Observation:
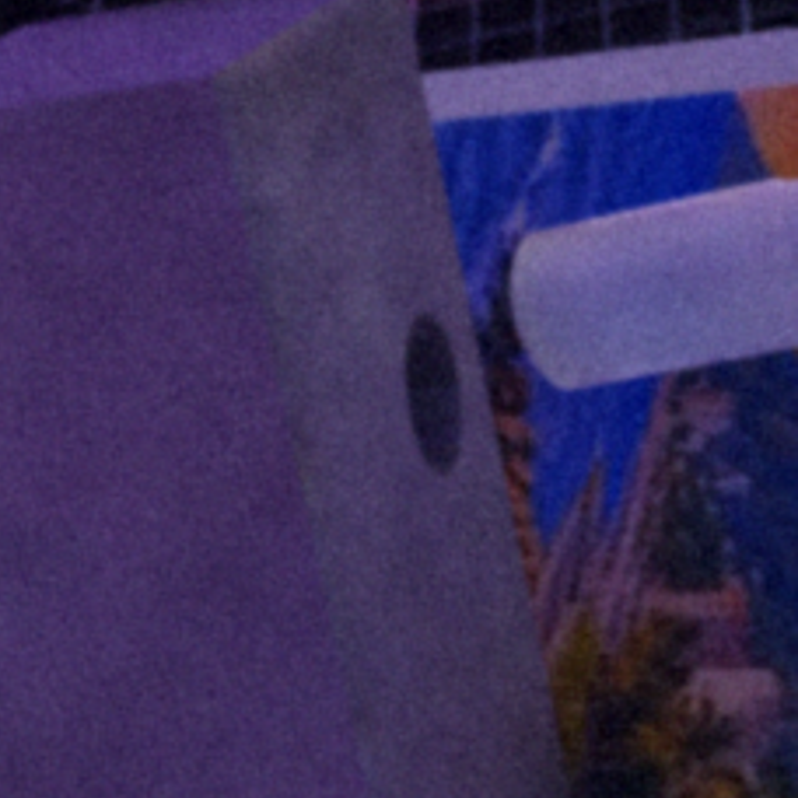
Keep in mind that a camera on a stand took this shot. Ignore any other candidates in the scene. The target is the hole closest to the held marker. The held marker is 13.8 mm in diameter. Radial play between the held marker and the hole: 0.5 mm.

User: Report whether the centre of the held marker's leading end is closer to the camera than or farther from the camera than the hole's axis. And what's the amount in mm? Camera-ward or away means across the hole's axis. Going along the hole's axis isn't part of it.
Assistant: closer, 7 mm
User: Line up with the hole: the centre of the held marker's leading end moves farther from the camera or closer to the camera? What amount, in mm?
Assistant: farther, 7 mm
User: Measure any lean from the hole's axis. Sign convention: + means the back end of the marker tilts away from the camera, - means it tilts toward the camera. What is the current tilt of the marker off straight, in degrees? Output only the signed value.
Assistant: -6
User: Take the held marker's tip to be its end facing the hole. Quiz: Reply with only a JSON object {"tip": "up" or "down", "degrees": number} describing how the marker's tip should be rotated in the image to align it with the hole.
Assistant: {"tip": "up", "degrees": 6}
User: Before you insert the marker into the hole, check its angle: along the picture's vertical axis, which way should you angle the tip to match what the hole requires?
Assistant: Up
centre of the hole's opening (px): (434, 393)
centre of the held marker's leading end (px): (537, 313)
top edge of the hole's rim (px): (424, 311)
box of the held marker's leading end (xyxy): [501, 237, 572, 391]
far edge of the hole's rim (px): (460, 390)
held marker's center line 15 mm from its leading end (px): (705, 277)
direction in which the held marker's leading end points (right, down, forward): [-0.77, 0.23, 0.60]
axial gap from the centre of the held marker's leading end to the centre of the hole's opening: 12 mm
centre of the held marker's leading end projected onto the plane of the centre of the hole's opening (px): (402, 328)
